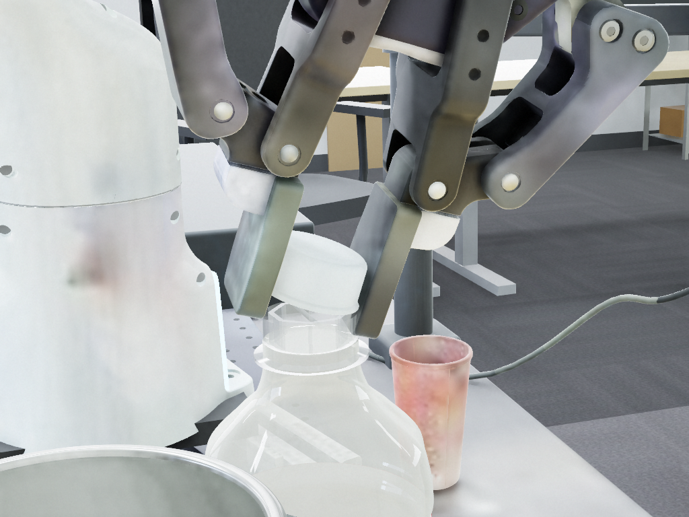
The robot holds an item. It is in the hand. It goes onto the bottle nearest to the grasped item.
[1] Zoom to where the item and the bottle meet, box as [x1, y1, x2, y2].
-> [230, 220, 380, 370]
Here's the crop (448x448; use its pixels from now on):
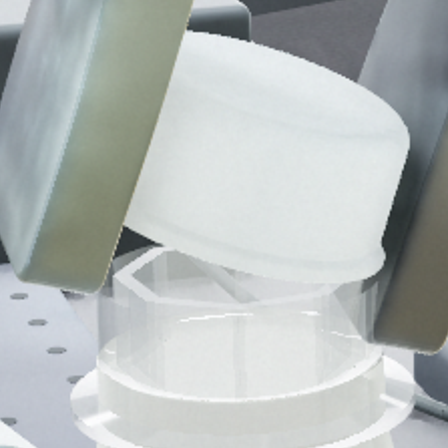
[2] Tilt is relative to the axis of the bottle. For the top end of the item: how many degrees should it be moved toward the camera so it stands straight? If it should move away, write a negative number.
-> -3°
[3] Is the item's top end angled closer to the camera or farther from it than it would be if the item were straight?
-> It's angled closer to the camera.
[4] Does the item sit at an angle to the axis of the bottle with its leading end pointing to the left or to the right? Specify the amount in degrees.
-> 19 degrees left
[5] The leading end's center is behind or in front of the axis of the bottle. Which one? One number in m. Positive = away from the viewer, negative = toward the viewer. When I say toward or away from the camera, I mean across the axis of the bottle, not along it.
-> 0.0003
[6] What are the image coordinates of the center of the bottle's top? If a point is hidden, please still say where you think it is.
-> [238, 271]
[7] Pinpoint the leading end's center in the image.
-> [227, 212]
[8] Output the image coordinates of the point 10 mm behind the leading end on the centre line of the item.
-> [260, 108]
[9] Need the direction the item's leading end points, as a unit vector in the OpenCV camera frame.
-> [-0.30, 0.92, 0.27]
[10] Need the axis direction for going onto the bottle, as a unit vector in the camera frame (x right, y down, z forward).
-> [0.03, 0.97, 0.25]
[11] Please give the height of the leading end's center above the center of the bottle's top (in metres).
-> 0.0053
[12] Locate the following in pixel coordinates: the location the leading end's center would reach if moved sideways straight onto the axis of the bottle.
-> [235, 213]
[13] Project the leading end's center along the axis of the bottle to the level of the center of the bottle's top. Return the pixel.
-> [229, 270]
